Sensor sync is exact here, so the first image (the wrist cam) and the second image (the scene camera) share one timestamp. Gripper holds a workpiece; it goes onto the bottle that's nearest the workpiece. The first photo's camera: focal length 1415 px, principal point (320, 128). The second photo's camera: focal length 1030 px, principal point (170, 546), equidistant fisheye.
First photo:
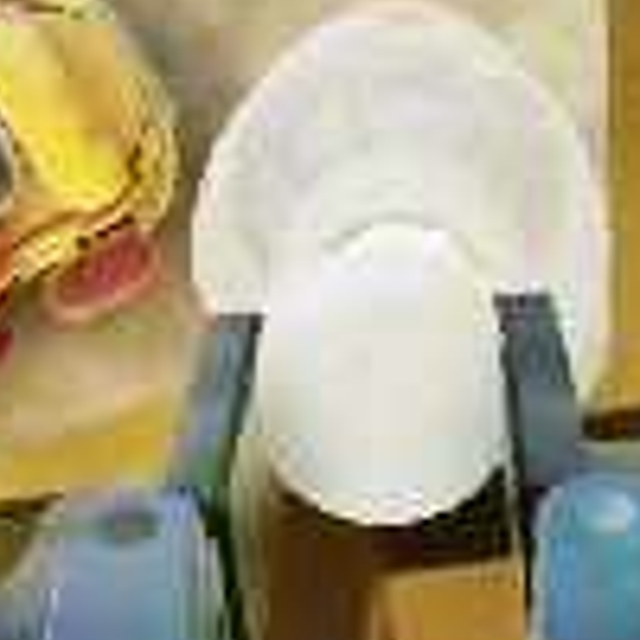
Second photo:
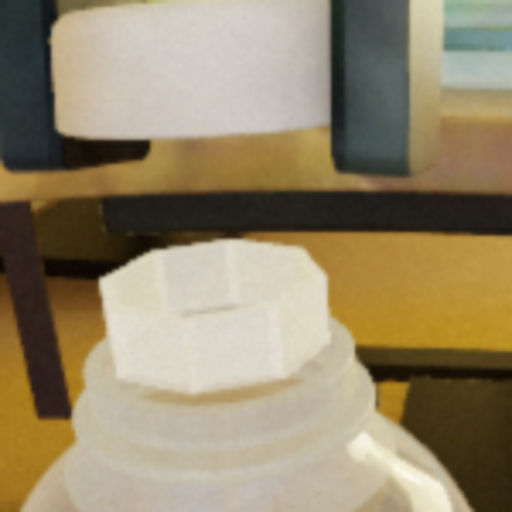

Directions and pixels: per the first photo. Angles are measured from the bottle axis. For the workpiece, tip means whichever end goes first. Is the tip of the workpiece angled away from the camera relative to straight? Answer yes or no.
no
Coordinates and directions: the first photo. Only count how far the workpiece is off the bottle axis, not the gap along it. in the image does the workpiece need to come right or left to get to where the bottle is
right
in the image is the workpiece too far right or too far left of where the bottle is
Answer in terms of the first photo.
too far left
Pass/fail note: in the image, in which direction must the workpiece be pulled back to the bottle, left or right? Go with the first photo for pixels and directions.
Right
